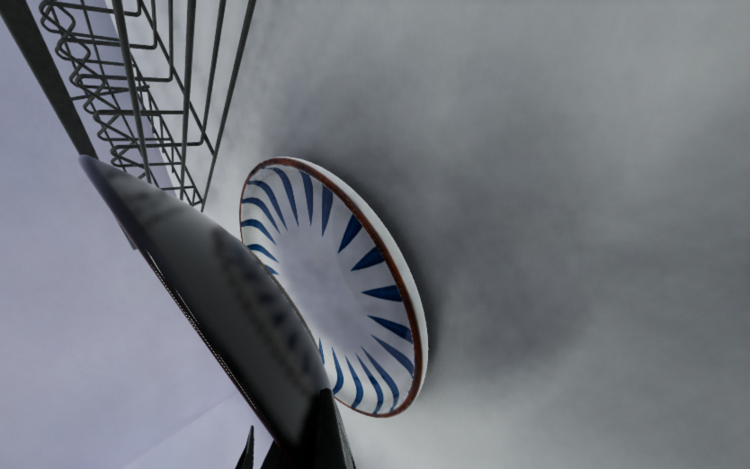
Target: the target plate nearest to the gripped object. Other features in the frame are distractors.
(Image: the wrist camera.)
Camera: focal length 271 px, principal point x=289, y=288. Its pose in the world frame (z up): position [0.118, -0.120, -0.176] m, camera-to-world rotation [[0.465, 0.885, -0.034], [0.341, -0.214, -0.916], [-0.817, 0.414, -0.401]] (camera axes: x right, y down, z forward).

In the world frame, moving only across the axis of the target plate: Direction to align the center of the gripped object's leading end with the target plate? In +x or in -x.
+x
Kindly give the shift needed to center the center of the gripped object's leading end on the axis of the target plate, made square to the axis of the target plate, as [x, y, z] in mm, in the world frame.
[7.2, -32.9, 0.0]
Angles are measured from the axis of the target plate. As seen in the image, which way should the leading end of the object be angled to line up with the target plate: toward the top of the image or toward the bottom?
bottom
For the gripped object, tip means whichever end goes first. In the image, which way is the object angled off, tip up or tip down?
Tip up
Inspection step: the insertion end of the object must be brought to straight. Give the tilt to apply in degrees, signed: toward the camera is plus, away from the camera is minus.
-4°
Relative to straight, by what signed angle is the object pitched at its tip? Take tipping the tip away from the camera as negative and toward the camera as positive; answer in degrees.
+4°
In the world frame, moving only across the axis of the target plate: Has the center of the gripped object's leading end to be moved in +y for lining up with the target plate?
No
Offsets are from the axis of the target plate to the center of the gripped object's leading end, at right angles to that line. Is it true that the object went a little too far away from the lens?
No
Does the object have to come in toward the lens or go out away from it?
out
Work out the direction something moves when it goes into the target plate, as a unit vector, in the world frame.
[0.00, 0.00, -1.00]
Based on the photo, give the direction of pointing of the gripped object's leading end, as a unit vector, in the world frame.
[-0.14, 0.07, -0.99]
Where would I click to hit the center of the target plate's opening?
x=301, y=298
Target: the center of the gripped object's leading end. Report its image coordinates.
x=264, y=306
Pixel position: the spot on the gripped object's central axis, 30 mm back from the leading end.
x=222, y=336
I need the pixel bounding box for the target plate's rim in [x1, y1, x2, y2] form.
[240, 166, 412, 414]
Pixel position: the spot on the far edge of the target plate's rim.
x=268, y=314
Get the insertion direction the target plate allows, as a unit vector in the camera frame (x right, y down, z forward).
[0.82, -0.41, 0.40]
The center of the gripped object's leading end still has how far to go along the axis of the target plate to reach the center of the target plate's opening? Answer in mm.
40 mm
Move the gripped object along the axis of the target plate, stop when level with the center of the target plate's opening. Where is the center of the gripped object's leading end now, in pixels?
x=315, y=280
